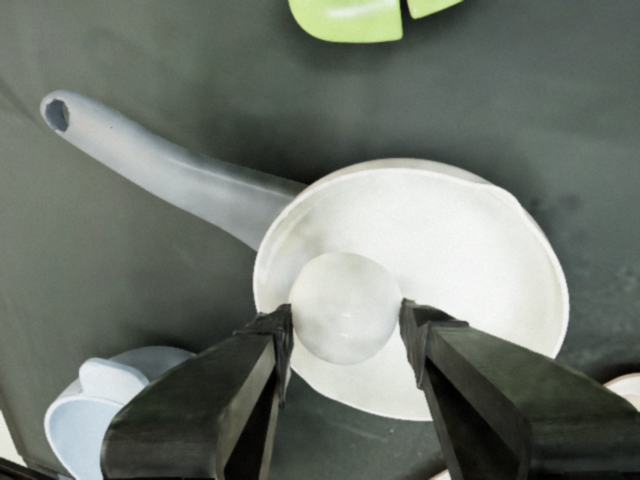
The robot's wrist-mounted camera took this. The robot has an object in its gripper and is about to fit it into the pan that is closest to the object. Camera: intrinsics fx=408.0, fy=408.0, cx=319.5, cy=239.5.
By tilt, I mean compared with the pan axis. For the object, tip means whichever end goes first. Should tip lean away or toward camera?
away
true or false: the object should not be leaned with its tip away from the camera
false
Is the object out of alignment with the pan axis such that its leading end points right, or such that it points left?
left
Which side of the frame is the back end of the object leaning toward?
Right
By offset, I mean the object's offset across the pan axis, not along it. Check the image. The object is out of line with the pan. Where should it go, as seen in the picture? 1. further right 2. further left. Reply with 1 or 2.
1
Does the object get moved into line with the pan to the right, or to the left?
right
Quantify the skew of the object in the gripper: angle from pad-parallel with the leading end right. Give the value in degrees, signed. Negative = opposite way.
12
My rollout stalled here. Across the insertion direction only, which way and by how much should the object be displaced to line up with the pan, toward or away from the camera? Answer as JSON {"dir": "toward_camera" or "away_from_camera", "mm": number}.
{"dir": "away_from_camera", "mm": 9.8}
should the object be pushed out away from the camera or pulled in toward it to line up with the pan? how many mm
pushed out away from the camera, 9.8 mm
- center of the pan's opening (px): (395, 314)
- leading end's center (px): (348, 293)
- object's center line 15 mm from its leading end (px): (339, 323)
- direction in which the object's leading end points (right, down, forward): [0.24, -0.56, 0.79]
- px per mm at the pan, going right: 2.7
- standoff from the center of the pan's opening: 7.1 mm
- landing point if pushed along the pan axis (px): (352, 282)
